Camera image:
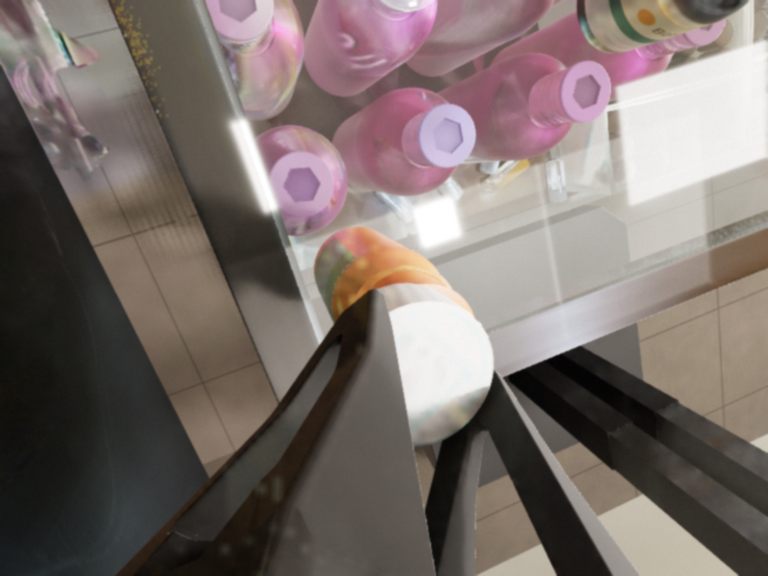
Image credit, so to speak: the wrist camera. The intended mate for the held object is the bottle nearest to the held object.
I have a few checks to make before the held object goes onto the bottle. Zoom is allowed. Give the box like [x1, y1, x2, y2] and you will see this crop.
[210, 190, 530, 510]
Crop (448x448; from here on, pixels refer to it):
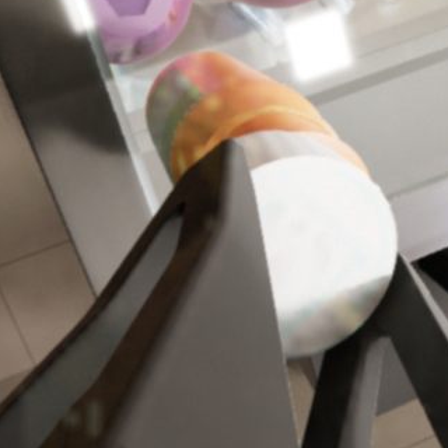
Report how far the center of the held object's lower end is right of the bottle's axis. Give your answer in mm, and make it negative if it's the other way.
-12.1
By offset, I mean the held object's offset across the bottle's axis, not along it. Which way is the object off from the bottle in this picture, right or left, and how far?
Left, 12.1 mm
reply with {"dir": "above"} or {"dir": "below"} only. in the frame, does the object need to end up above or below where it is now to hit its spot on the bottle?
{"dir": "below"}
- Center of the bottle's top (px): [298, 210]
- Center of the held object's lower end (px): [265, 223]
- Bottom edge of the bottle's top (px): [296, 285]
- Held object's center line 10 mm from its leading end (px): [280, 242]
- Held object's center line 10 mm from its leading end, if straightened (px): [279, 242]
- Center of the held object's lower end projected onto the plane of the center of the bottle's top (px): [249, 202]
